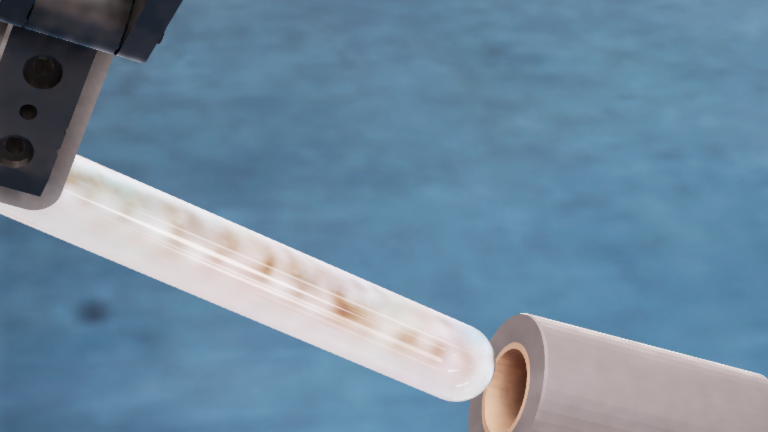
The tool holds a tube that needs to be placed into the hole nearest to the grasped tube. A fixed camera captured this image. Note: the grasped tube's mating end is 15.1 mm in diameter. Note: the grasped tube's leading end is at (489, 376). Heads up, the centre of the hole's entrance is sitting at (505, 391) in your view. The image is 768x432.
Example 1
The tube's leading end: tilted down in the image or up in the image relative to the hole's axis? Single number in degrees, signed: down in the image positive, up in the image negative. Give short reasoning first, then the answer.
Leading end at (489, 376)
50 mm back along its center line: (264, 280)
If it were straight, that would be at (251, 318)
The difference has a component of 39.6 px up in the image
At about 5.38 px/mm, that's 39.6 / 5.38 = 7.4 mm
Its rear end leans asin(7.4 / 50) = 9° that way, so its leading end points down in the image
Final answer: 9
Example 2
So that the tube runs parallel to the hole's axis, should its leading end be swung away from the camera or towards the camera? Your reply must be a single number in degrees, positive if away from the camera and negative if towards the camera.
0
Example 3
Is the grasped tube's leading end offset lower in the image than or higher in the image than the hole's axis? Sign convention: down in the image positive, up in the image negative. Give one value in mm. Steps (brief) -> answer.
Leading end at (489, 376), hole at (505, 391)
Gap along the axis ≈ 4.5 mm
Pushed straight in, it lands at (509, 381)
Its miss has a component of 10.8 px up in the image
Scale that way ≈ 5.13 px/mm
Offset = 10.8 / 5.13 = 2.1 mm
Final answer: -2.1
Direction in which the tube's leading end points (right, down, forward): [0.85, 0.38, 0.35]
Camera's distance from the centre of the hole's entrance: 42.2 cm
